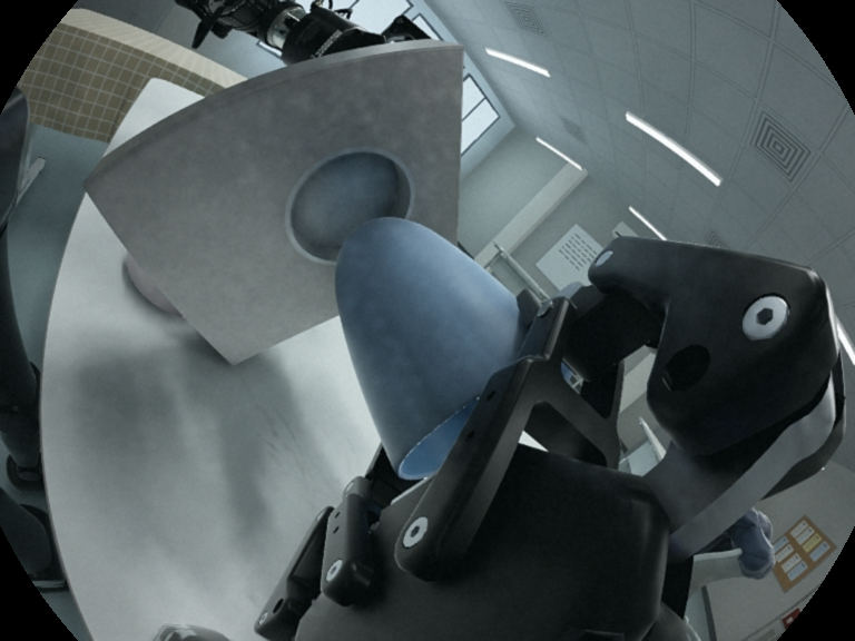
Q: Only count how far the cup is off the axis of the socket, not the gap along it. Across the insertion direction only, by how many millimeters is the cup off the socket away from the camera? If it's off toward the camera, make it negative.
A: +32.1 mm
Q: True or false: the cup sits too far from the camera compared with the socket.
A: True
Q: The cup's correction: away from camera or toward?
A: Toward the camera.
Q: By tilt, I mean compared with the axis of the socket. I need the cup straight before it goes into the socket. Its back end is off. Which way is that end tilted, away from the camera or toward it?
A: Toward the camera.
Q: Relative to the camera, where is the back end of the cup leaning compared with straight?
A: Toward the camera
